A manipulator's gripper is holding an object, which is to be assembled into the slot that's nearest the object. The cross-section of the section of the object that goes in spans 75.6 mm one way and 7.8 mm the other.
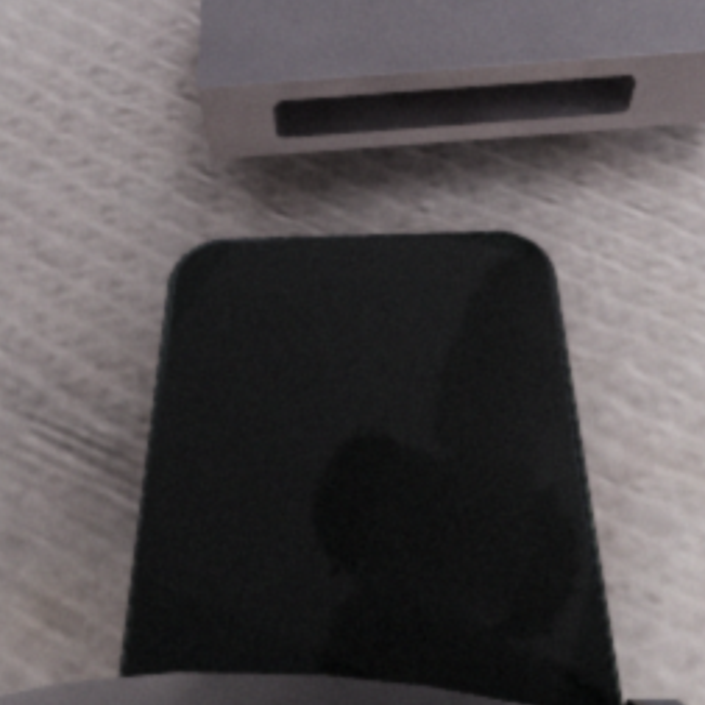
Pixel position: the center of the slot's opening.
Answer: x=453, y=107
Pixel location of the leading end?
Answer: x=359, y=240
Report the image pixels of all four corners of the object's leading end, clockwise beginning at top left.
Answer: x=197, y=235, x=523, y=226, x=518, y=246, x=203, y=254
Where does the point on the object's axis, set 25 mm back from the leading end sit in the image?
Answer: x=360, y=352
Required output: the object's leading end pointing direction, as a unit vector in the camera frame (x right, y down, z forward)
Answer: [0.01, -0.84, 0.55]
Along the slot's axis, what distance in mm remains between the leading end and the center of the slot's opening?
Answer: 30.5 mm
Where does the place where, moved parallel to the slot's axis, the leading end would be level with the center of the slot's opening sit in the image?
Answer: x=348, y=137
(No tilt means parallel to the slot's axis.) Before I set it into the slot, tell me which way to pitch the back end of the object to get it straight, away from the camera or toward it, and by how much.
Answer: Toward the camera by 6°
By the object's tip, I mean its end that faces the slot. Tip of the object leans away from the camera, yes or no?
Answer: No
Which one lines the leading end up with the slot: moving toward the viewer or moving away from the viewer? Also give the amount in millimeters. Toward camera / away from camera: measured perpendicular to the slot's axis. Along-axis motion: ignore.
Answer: toward, 3.5 mm
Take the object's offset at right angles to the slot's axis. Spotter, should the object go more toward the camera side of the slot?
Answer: Yes
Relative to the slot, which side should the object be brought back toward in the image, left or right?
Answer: Right
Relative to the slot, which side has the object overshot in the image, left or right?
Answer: Left
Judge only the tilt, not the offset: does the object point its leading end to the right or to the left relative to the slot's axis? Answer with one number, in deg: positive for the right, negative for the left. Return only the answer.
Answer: 5
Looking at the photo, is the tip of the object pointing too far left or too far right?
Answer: It's pointing too far right.
